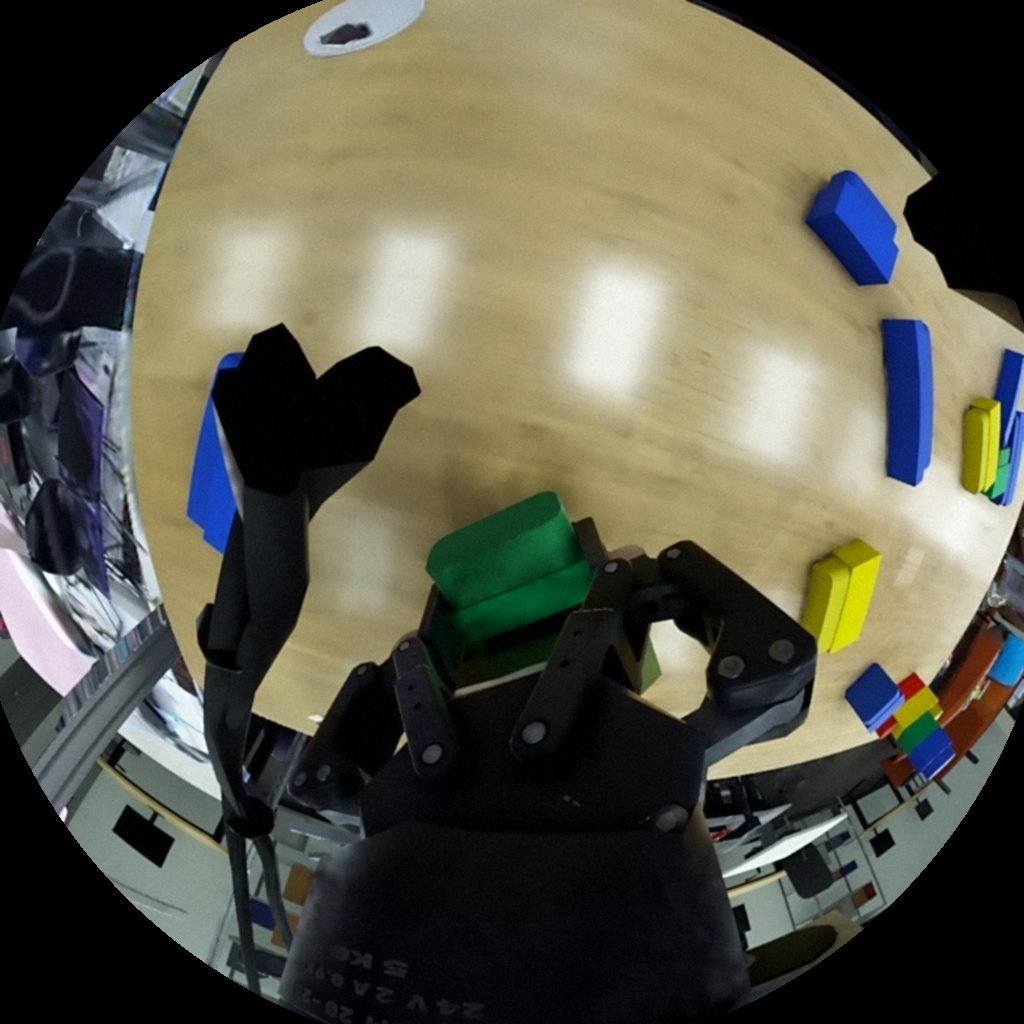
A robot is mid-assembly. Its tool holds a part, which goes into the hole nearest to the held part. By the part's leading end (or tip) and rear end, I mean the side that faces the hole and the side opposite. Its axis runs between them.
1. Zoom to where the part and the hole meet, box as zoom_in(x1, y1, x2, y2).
zoom_in(370, 500, 700, 830)
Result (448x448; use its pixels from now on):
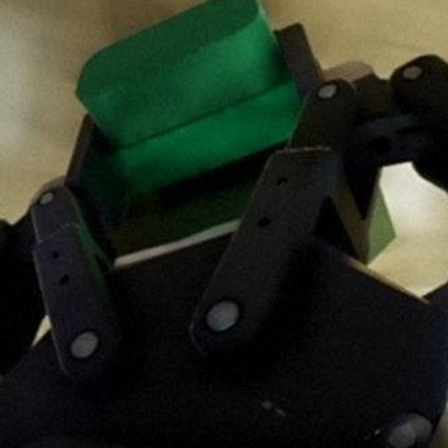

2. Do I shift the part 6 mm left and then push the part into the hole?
No. Swing the part's rear end 4 deg away from the camera, pivoting on its leading end. Then make that move, and slide it straight in.

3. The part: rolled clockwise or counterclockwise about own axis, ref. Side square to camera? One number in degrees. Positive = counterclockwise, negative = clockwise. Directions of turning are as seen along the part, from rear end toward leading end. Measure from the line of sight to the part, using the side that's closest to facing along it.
-16

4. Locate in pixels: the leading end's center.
(218, 133)

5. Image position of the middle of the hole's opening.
(214, 160)

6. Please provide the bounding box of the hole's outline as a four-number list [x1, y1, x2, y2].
[125, 100, 313, 221]

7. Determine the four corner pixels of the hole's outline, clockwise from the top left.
(135, 160), (296, 100), (313, 157), (125, 221)

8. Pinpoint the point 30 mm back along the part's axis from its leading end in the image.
(176, 64)

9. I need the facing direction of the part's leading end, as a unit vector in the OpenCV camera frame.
[0.44, 0.80, 0.40]

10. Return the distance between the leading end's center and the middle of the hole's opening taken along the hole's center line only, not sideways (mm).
9 mm

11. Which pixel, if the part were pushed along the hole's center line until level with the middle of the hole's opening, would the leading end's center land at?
(228, 152)
